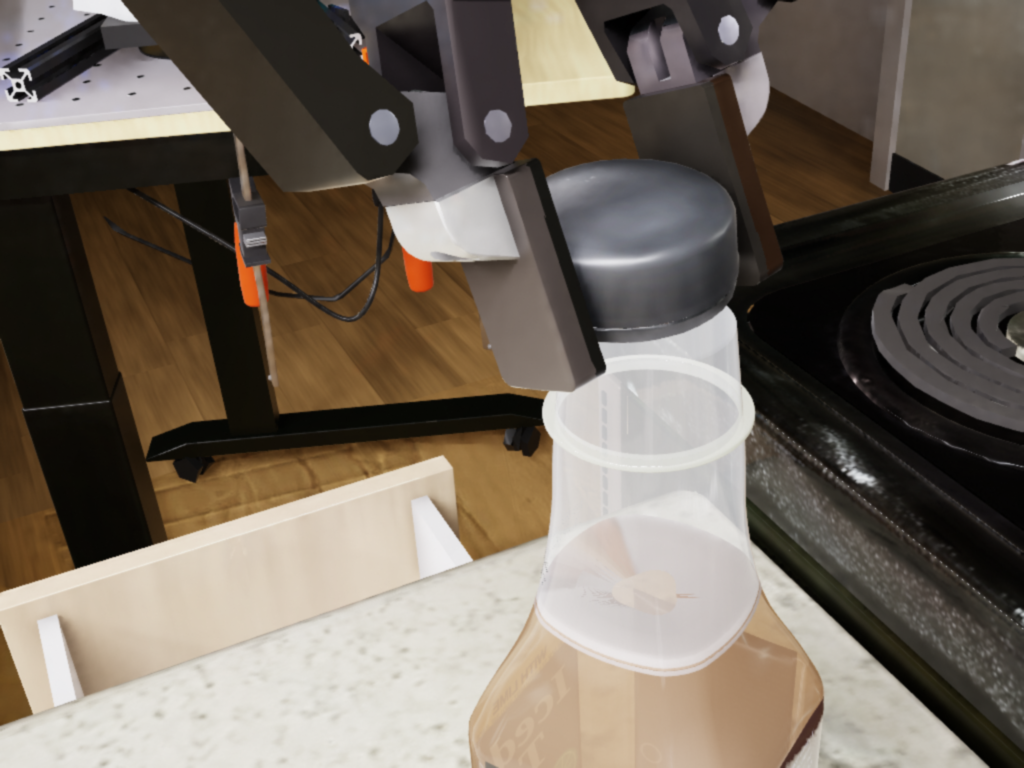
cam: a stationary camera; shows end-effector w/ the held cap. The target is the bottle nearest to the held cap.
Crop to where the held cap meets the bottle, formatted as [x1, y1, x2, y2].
[440, 70, 860, 490]
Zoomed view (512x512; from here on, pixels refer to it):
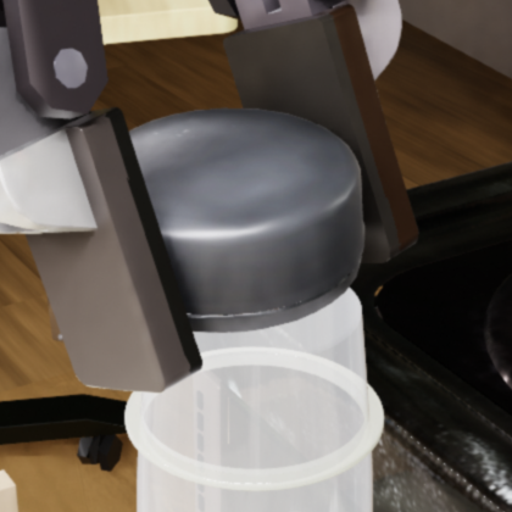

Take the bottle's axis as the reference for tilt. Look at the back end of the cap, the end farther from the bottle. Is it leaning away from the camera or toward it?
Toward it

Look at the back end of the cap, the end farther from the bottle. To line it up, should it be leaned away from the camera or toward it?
Away

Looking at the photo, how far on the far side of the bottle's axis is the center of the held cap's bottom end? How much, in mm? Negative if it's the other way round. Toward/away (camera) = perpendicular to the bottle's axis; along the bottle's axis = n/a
7.0

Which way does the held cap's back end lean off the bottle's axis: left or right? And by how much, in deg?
0.6° left

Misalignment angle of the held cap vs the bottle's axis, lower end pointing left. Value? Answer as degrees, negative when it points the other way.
-0.6

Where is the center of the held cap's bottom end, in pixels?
[224, 259]

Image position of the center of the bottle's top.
[254, 305]

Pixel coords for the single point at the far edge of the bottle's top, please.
[253, 256]

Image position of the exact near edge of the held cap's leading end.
[224, 335]

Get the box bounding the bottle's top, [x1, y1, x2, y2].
[148, 257, 362, 359]

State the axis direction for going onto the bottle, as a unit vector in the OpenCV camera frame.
[0.06, 0.85, 0.52]

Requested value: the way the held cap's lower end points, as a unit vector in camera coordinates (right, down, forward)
[0.07, 0.81, 0.59]

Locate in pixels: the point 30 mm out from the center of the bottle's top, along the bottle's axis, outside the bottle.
[254, 108]

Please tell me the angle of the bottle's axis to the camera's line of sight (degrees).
61.2

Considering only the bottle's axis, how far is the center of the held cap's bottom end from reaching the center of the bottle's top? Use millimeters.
3.9 mm

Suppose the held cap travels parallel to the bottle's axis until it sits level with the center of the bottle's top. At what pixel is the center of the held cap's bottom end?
[225, 283]

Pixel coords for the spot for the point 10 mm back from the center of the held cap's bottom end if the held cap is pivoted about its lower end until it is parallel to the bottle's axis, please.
[224, 197]
